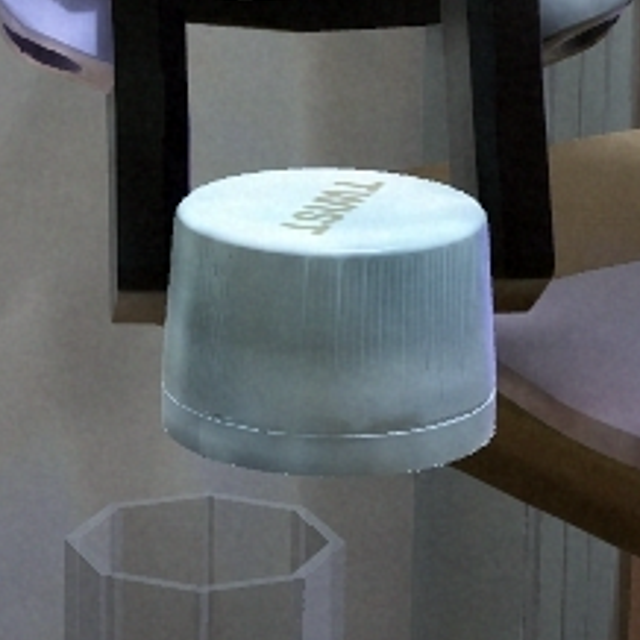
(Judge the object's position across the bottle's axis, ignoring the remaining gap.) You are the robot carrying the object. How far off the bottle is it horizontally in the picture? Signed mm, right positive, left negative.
+11.6 mm

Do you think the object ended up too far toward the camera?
No

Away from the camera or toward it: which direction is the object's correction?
Toward the camera.

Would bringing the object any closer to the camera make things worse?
No
